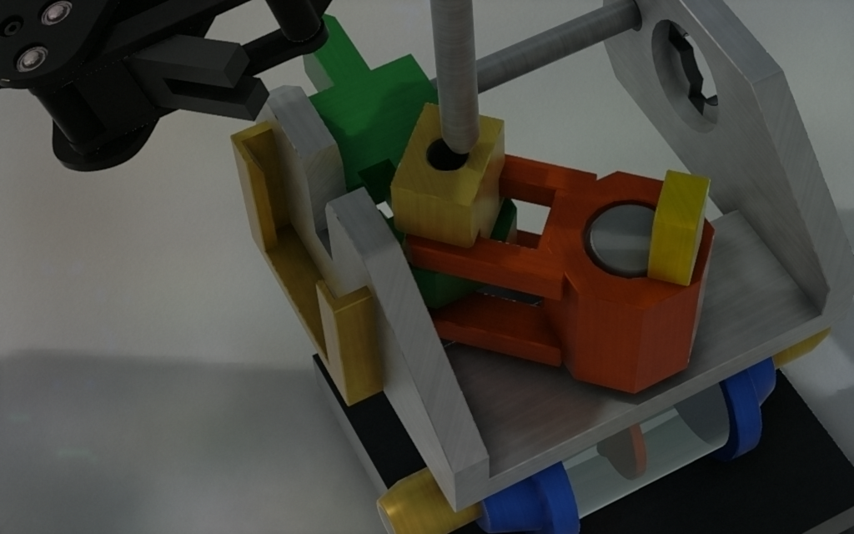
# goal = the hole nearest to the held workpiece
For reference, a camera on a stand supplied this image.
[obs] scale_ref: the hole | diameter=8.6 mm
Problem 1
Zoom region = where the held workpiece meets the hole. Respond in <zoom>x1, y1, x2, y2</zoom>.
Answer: <zoom>360, 40, 540, 220</zoom>
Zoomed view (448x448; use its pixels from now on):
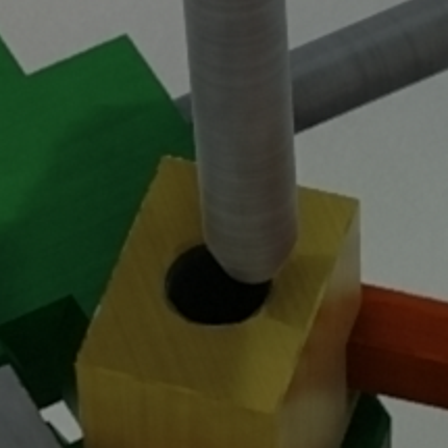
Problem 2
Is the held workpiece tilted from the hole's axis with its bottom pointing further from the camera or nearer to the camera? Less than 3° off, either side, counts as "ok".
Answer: ok
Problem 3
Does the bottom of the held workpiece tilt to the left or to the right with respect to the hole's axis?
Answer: Right
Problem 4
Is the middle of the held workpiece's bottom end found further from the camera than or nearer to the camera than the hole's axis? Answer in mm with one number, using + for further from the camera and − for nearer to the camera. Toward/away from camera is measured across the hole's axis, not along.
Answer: -0.9
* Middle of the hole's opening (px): (217, 280)
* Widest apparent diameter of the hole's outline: 104 px
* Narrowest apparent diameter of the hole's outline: 81 px
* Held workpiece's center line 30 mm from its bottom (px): (235, 21)
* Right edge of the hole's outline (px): (270, 278)
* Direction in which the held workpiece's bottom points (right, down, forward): [0.06, 0.56, 0.82]
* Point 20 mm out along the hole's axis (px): (211, 129)
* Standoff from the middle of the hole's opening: 3.7 mm
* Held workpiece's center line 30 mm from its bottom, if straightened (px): (247, 24)
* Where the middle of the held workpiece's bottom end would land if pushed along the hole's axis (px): (254, 287)
